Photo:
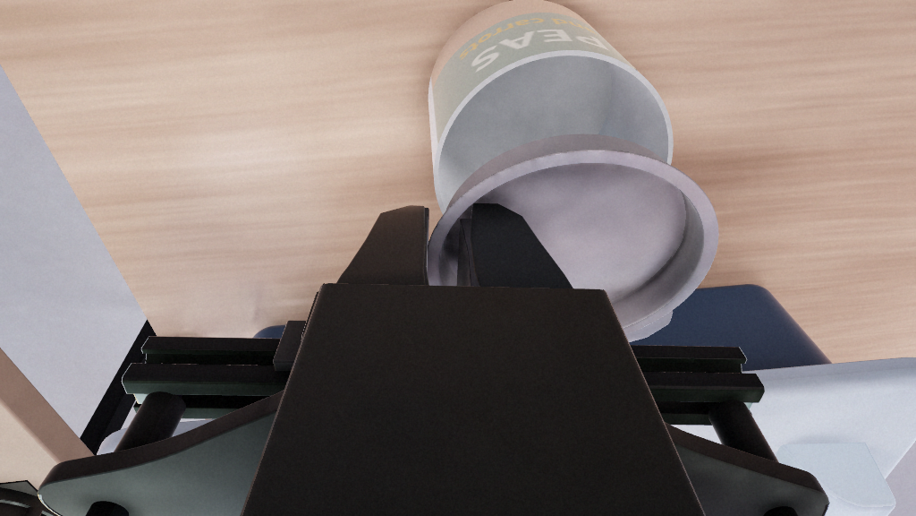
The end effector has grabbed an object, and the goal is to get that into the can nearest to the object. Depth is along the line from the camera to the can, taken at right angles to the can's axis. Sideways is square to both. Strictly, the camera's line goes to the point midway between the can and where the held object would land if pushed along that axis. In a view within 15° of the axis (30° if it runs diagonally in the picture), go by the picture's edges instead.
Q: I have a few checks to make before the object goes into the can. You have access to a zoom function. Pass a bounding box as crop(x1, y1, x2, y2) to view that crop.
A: crop(380, 0, 830, 450)
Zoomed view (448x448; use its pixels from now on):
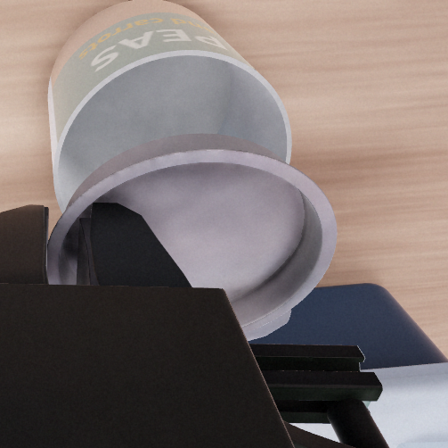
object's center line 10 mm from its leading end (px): (186, 265)
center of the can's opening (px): (172, 172)
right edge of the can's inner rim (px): (285, 123)
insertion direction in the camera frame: [-0.07, -0.60, 0.80]
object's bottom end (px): (180, 235)
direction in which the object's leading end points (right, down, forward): [-0.01, -0.73, 0.68]

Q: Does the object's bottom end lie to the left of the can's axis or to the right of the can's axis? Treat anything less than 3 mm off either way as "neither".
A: left

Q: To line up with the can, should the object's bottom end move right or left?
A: right

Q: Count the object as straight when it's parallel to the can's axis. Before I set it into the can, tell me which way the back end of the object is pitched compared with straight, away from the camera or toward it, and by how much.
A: Away from the camera by 8°

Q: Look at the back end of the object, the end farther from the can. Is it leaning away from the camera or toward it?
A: Away

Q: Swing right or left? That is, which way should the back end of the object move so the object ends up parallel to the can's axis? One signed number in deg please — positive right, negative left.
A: 7

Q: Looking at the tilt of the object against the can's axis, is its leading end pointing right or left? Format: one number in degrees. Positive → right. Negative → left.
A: 7

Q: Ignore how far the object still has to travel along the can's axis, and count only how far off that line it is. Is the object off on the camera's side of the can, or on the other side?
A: the other side
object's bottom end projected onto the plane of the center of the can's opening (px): (166, 198)
